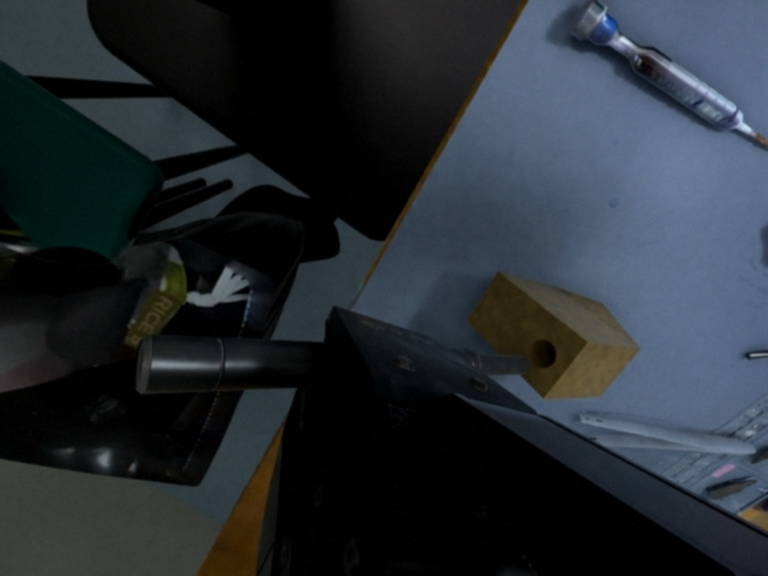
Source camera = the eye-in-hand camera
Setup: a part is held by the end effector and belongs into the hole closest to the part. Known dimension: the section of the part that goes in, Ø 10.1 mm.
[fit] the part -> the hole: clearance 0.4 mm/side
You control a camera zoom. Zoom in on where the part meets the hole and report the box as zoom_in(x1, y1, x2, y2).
zoom_in(460, 300, 600, 440)
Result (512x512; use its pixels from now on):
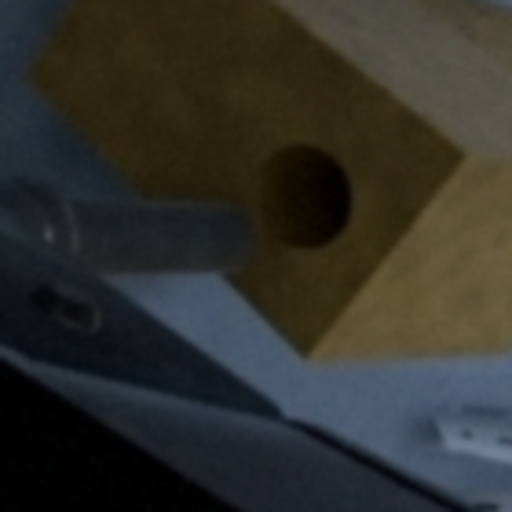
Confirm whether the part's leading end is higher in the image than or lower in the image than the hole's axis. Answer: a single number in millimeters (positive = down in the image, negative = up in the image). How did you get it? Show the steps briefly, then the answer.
Leading end at [231, 238], hole at [302, 196]
Gap along the axis ≈ 13.8 mm
Pushed straight in, it lands at [308, 241]
Its miss has a component of 44.5 px down in the image
Scale that way ≈ 9.72 px/mm
Offset = 44.5 / 9.72 = 4.6 mm
=> 4.6
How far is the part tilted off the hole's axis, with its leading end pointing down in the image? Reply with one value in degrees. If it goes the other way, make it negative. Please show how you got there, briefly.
Leading end at [231, 238]
20 mm back along its center line: [107, 237]
If it were straight, that would be at [103, 232]
The difference has a component of 5.0 px down in the image
At about 11.32 px/mm, that's 5.0 / 11.32 = 0.4 mm
Its tail end leans asin(0.4 / 20) = 1° that way, so its leading end points up in the image
=> -1
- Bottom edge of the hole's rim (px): [302, 250]
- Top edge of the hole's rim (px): [302, 144]
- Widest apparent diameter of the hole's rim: 106 px
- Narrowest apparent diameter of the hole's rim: 96 px
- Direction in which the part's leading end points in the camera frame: [0.78, 0.12, 0.62]
